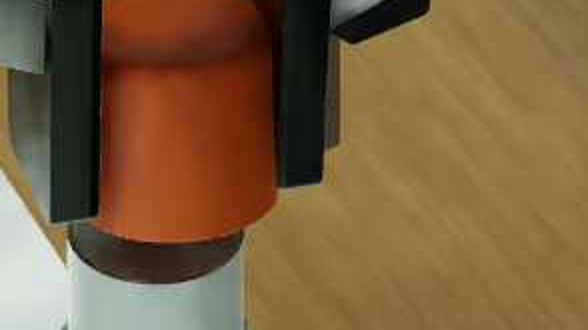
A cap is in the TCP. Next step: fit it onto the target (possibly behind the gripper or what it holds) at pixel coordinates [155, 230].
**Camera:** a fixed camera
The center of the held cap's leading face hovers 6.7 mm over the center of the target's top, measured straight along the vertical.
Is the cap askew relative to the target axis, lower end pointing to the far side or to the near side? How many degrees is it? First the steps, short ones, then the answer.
If it were straight, the cap would be seen about 53° from end-on
It's seen about 63° from end-on
Its top leans 63 - 53 = 10° to the far side, so its lower end points to the near side
Final answer: near side, 10°
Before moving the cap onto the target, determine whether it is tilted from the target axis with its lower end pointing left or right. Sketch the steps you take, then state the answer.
Lower end at [175, 195]
20 mm back along its center line: [170, 60]
If it were straight, that would be at [175, 73]
The difference has a component of 5.5 px left
At about 7.61 px/mm, that's 5.5 / 7.61 = 0.7 mm
Its top leans asin(0.7 / 20) = 2° that way, so its lower end points right
Final answer: right
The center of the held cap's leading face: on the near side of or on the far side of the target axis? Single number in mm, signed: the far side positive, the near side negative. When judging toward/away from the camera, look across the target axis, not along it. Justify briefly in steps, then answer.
Lower end at [175, 195], target at [155, 230]
Gap along the axis ≈ 6.7 mm
Pushed straight on, it lands at [175, 235]
Its miss has a component of 5.1 px to the near side
Scale that way ≈ 4.48 px/mm
Offset = 5.1 / 4.48 = 1.1 mm
Final answer: -1.1
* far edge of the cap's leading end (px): [176, 149]
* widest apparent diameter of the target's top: 176 px
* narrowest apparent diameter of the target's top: 105 px
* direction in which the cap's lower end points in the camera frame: [0.02, 0.88, 0.48]
